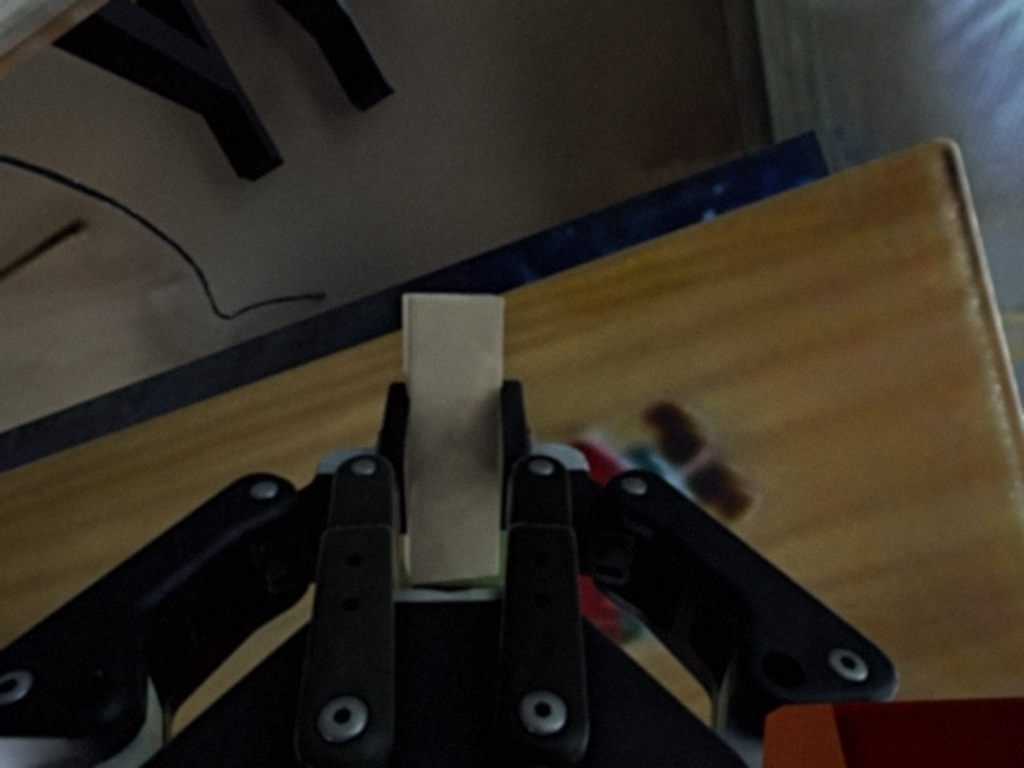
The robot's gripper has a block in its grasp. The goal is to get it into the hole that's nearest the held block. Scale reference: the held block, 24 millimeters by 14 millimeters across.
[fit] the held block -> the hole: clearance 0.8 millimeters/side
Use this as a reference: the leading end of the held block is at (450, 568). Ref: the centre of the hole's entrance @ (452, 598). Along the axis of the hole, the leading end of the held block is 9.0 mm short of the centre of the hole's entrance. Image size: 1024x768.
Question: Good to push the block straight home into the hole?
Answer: No. Twist the block 18 degrees clockwise, as seen from its tail end. Then guide it straight in.
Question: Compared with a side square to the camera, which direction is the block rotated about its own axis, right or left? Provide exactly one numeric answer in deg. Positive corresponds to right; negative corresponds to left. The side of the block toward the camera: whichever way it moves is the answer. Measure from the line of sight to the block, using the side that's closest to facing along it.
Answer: 10
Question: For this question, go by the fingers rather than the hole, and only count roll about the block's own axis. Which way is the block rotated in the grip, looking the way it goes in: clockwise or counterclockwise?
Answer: counterclockwise
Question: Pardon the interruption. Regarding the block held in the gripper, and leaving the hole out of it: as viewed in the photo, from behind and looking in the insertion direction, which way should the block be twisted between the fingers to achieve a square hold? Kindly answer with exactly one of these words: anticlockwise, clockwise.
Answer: clockwise
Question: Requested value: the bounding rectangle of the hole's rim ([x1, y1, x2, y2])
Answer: [400, 584, 499, 614]
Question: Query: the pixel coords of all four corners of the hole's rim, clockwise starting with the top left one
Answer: (412, 584), (499, 587), (495, 614), (400, 610)
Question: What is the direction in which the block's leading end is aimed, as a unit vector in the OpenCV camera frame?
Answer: [-0.02, 0.99, 0.17]
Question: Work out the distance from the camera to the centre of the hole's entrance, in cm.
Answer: 19.3 cm
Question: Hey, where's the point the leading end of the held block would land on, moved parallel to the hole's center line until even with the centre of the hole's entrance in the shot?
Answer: (450, 599)
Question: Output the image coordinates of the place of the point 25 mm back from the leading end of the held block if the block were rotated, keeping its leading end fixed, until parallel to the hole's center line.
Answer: (450, 481)
